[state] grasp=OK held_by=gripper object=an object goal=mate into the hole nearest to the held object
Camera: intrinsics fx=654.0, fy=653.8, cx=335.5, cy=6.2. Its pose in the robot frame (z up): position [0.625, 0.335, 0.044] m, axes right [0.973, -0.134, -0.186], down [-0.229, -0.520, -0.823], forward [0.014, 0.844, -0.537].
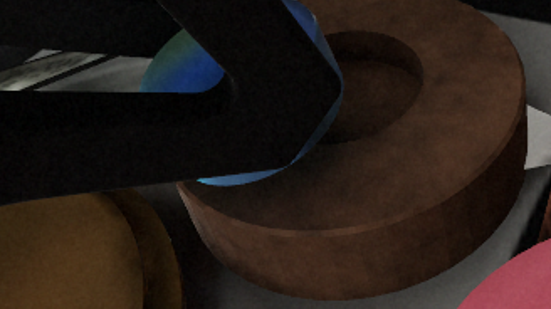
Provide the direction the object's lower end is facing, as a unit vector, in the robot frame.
[0.16, 0.03, -0.99]
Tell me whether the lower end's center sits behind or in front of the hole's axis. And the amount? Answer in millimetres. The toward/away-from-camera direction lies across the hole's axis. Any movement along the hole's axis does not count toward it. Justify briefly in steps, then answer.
Lower end at (258, 110), hole at (337, 81)
Gap along the axis ≈ 4.6 mm
Pushed straight in, it lands at (265, 131)
Its miss has a component of 26.7 px toward the viewer
Scale that way ≈ 3.92 px/mm
Offset = 26.7 / 3.92 = 6.8 mm
Answer: in front, 6.8 mm
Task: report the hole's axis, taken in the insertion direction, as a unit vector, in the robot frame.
[0.00, 0.00, -1.00]
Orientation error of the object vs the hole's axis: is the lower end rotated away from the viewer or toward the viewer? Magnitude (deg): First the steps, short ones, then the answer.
If it were straight, the object would be seen about 51° from end-on
It's seen about 51° from end-on
Its rear end leans 51 - 51 = 0°
Answer: 0 degrees
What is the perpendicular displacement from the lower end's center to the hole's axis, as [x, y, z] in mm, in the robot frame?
[13.1, 8.0, 0.0]
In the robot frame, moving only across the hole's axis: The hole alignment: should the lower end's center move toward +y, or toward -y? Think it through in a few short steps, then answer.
Move to the right ≈ 13.7 mm, along [1.00, 0.09, 0.00]
Move away from the viewer ≈ 6.8 mm, along [-0.09, 1.00, 0.00]
y: 13.7 × 0.09 + 6.8 × 1.0 = 8.0 mm
Answer: +y
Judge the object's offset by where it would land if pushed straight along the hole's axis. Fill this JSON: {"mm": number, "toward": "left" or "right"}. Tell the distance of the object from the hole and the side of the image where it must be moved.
{"mm": 13.7, "toward": "right"}
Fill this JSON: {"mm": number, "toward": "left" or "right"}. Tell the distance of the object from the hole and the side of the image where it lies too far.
{"mm": 13.7, "toward": "left"}
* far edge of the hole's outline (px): (320, 36)
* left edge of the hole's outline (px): (254, 106)
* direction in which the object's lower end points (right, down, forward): [0.34, 0.76, 0.56]
